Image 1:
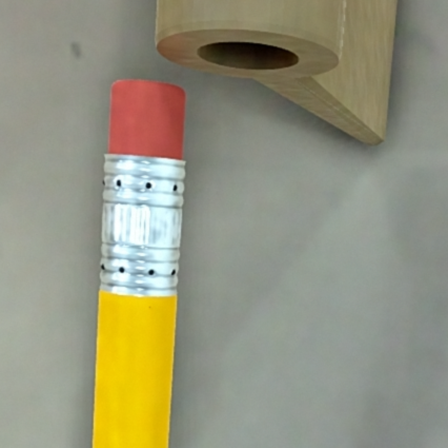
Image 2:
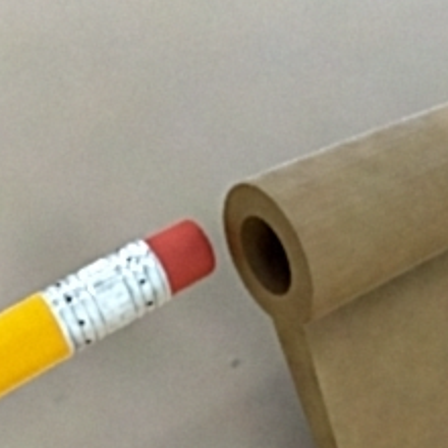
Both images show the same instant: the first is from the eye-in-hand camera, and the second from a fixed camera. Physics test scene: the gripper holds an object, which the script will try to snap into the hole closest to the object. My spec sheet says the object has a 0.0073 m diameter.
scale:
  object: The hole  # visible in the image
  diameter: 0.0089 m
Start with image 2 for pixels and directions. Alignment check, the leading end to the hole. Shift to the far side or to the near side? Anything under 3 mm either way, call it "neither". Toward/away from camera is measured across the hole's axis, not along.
near side
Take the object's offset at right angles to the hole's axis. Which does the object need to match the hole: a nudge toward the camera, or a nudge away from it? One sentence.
It needs a nudge toward the camera.
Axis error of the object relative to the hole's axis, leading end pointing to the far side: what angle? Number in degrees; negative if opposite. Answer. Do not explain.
-3.7
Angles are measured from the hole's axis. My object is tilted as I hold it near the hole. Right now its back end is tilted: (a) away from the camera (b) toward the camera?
a
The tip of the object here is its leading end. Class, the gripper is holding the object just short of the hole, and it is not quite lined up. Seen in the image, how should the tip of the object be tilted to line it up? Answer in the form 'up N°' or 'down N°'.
down 3.7°
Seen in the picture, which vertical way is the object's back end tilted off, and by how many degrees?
Down, 3.7°
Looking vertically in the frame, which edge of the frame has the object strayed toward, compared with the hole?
The top edge
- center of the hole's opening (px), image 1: [247, 56]
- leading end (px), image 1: [149, 84]
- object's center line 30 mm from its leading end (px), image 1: [132, 412]
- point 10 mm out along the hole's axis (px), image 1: [239, 175]
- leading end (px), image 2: [201, 244]
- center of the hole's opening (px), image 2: [265, 256]
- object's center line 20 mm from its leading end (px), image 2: [40, 332]
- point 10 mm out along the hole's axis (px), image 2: [181, 295]
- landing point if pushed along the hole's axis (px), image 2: [220, 236]
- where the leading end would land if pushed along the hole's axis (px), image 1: [150, 55]
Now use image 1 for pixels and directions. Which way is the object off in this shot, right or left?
It's off to the left.
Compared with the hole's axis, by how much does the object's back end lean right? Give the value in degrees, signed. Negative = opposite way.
-0.1
